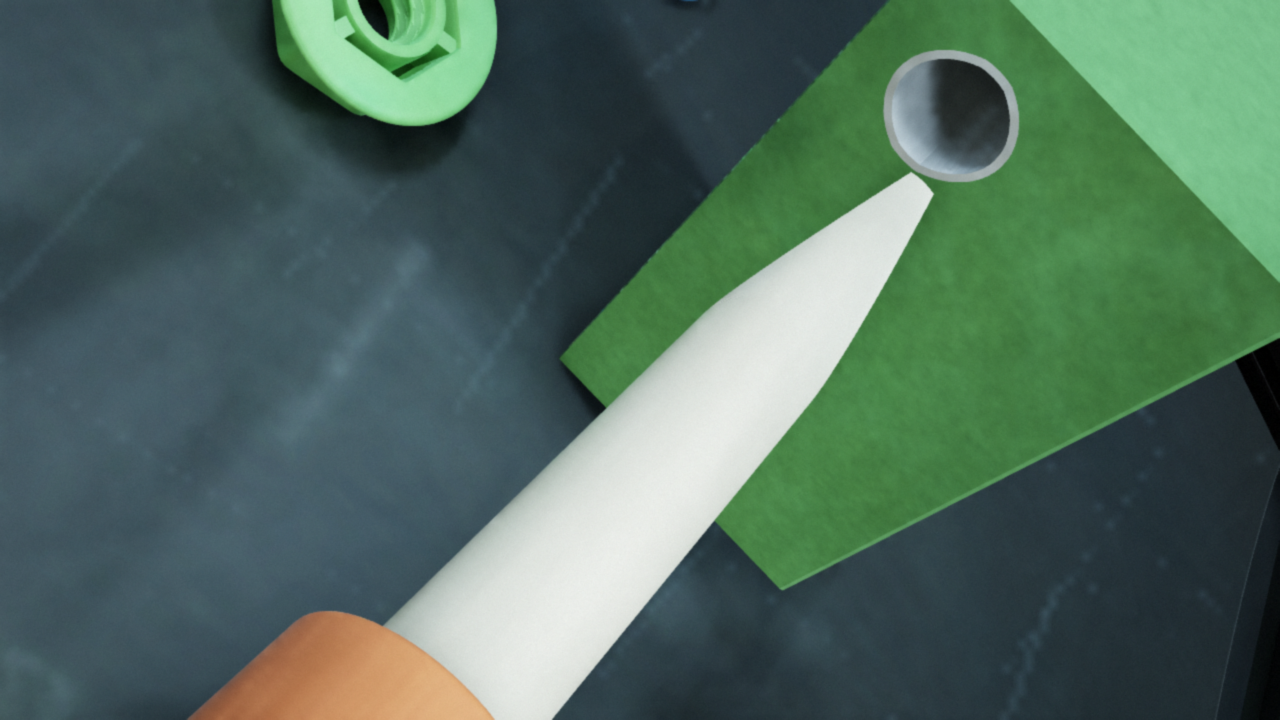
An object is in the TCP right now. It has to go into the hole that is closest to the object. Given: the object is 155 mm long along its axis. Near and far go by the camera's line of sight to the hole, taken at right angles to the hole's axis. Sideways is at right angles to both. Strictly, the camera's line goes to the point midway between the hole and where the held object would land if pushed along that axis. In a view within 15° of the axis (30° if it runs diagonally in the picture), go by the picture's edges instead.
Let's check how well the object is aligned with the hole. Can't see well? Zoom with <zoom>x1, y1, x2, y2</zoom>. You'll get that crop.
<zoom>570, 0, 1220, 650</zoom>
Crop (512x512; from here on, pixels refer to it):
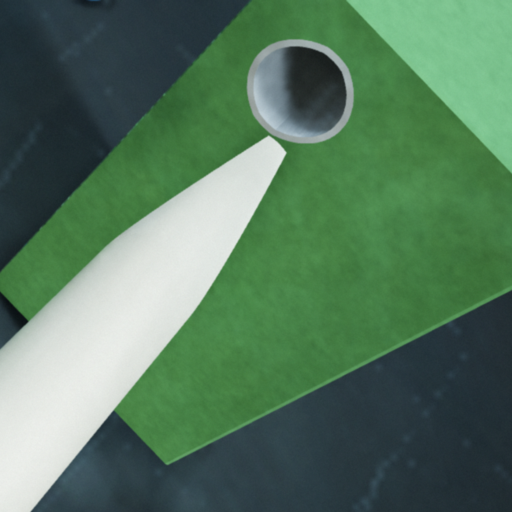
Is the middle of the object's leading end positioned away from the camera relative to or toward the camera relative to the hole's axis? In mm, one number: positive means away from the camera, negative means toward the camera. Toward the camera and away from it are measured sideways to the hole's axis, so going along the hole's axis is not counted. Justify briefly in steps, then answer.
Leading end at (248, 171), hole at (298, 93)
Gap along the axis ≈ 13.3 mm
Pushed straight in, it lands at (290, 126)
Its miss has a component of 30.4 px away from the camera
Scale that way ≈ 6.1 px/mm
Offset = 30.4 / 6.1 = 5.0 mm
Answer: 5.0
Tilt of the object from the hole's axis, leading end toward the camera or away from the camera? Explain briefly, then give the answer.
If it were straight, the object would be seen about 40° from end-on
It's seen about 34° from end-on
Its tail end leans 40 - 34 = 6° toward the camera, so its leading end points away from the camera
Answer: Away
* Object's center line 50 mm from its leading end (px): (48, 389)
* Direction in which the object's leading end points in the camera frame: [0.53, -0.50, 0.68]
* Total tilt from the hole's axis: 6°
